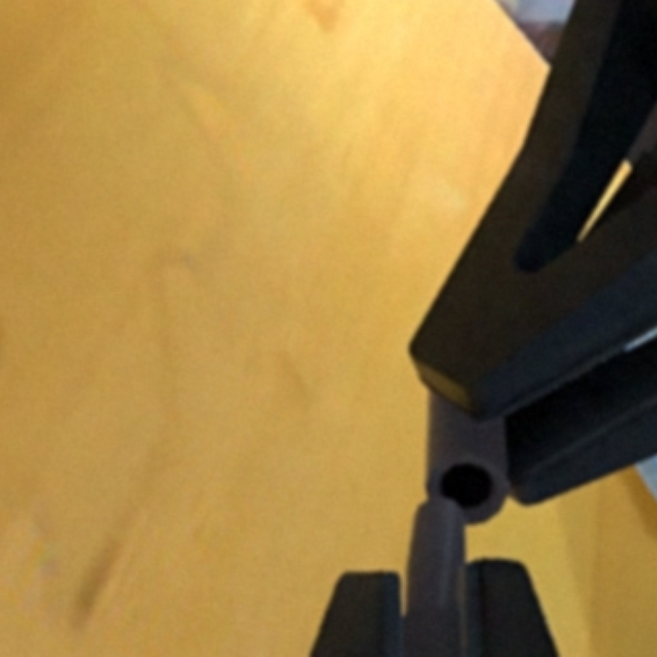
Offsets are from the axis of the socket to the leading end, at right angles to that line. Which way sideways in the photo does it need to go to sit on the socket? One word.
right
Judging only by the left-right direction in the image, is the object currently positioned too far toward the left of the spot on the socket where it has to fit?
Yes
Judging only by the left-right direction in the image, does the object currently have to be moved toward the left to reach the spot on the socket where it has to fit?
No
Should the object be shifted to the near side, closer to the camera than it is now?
No
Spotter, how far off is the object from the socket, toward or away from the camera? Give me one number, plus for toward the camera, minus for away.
+8.9 mm
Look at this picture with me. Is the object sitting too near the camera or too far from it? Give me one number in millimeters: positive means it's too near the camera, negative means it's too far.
+8.9 mm
